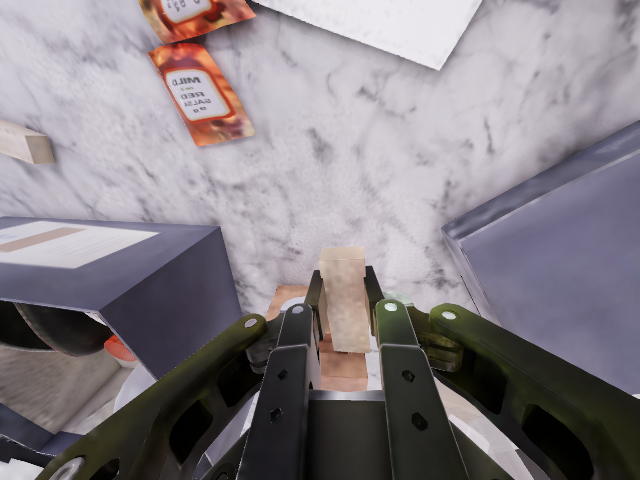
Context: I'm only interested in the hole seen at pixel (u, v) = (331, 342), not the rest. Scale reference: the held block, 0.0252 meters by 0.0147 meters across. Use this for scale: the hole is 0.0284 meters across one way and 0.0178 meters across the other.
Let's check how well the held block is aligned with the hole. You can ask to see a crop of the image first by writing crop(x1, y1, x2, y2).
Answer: crop(210, 200, 430, 420)
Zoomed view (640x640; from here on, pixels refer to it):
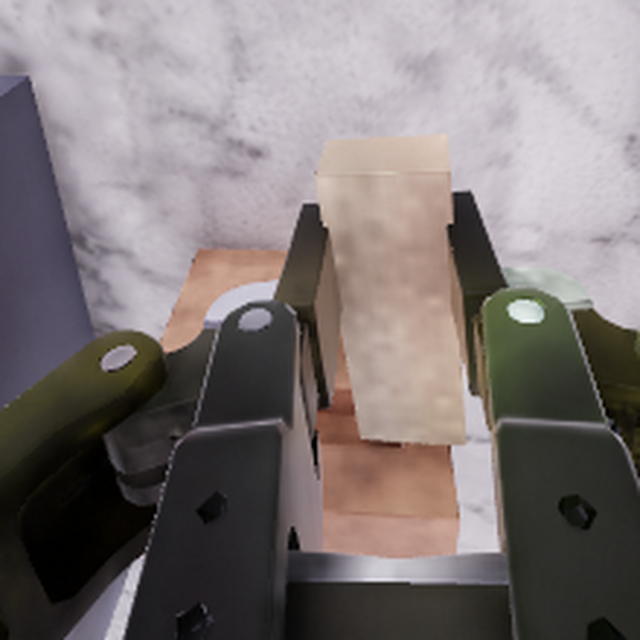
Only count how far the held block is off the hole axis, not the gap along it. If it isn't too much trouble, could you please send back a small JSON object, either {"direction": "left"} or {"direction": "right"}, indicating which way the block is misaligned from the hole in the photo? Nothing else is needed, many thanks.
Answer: {"direction": "right"}
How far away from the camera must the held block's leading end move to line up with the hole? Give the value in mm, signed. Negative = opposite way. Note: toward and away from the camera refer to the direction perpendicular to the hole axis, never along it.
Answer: 14.1
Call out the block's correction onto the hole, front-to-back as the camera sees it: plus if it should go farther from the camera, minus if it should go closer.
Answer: +14.1 mm
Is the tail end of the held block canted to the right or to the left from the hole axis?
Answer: left
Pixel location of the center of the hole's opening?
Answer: x=353, y=415
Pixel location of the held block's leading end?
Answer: x=413, y=415
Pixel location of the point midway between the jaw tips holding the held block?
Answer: x=390, y=237
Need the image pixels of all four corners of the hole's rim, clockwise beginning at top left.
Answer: x=309, y=386, x=400, y=391, x=404, y=448, x=303, y=442
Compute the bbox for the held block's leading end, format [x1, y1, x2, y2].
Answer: [360, 388, 466, 447]
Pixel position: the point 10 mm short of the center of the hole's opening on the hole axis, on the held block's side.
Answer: x=353, y=393
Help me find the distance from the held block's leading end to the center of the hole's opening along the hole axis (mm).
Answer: 22.7 mm
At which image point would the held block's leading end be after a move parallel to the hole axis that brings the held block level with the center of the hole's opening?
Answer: x=409, y=469
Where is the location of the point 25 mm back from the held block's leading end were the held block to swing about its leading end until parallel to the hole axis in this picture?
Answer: x=417, y=345
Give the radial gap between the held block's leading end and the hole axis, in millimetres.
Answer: 21.3 mm
